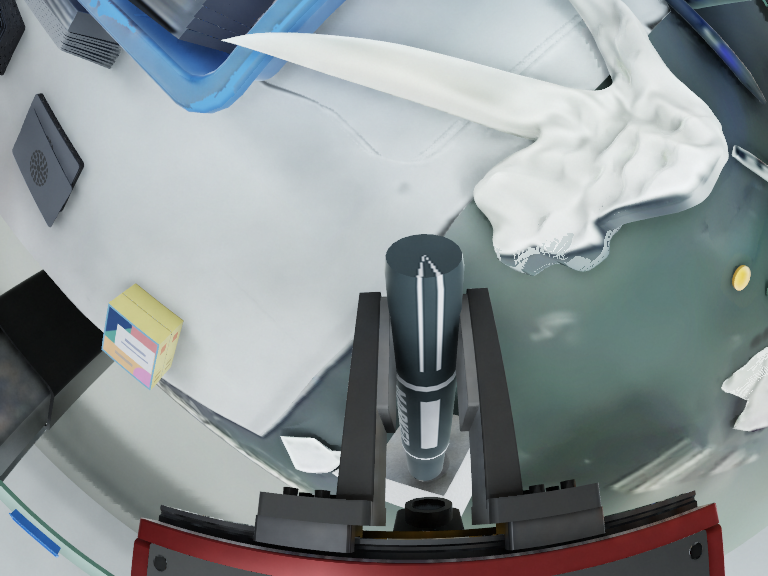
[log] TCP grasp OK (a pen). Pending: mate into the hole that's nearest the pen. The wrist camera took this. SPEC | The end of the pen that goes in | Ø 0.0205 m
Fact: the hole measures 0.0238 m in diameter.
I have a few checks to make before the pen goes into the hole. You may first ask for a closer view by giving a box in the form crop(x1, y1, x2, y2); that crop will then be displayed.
crop(300, 350, 510, 560)
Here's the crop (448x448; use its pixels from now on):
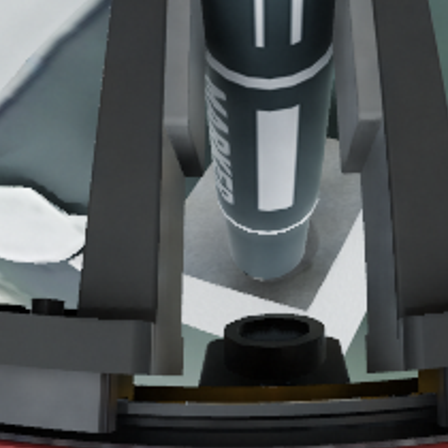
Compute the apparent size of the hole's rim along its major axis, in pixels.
87
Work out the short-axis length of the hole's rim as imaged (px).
64
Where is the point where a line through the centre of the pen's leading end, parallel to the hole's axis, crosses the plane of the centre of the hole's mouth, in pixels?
x=275, y=263
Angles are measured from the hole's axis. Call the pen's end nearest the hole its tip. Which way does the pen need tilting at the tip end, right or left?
Right
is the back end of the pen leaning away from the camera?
no
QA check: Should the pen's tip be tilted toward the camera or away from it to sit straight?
The tip should be tilted 19° toward the camera.
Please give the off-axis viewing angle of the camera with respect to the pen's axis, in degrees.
23
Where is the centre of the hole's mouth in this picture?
x=276, y=245
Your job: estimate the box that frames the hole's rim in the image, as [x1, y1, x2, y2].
[235, 212, 319, 280]
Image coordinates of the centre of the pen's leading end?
x=267, y=244
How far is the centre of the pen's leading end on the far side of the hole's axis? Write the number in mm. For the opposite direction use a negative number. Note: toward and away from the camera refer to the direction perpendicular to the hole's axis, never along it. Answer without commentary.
-5.7
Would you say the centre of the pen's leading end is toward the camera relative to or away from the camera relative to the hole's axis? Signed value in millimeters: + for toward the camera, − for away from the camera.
5.7
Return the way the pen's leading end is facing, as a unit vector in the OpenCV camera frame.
[0.09, 0.77, 0.64]
